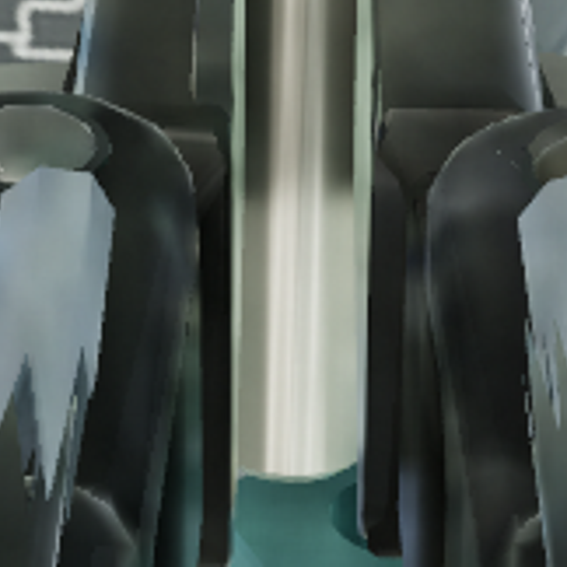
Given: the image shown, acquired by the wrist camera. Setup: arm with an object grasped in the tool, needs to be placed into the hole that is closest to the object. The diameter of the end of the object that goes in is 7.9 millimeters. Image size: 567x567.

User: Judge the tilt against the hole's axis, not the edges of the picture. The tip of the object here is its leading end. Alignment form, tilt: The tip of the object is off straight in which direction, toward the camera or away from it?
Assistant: The tip is off straight by 6° toward the camera.
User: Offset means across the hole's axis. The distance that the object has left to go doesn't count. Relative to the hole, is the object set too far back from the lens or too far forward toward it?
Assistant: Too far forward toward the lens, 1.9 mm.
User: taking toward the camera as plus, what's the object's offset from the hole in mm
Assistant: +1.9 mm
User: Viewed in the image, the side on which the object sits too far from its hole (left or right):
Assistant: Left
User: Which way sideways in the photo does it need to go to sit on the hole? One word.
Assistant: right
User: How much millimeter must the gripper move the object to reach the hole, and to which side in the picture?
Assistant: 6.9 mm to the right
